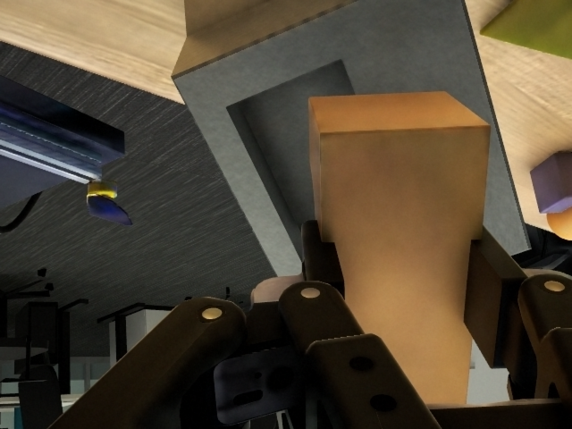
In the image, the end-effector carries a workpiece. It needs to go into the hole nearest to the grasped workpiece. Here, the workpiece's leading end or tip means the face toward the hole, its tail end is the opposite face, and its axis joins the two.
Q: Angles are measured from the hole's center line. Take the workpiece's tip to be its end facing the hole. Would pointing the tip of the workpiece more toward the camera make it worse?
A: No
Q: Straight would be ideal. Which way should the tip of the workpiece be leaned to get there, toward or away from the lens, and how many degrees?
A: Toward the lens, 8°
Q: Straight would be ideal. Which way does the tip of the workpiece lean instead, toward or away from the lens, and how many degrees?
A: Away from the lens, 8°
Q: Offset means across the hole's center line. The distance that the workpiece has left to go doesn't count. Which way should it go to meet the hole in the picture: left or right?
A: Left
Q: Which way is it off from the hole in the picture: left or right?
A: Right
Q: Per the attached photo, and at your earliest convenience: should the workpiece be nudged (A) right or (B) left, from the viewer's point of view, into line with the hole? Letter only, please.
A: B
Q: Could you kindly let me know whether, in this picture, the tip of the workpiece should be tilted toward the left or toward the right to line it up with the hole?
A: The tip should be tilted toward the right.
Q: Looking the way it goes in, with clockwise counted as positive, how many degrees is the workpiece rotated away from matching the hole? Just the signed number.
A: +21
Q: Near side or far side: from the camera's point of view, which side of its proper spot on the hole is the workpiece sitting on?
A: Near side
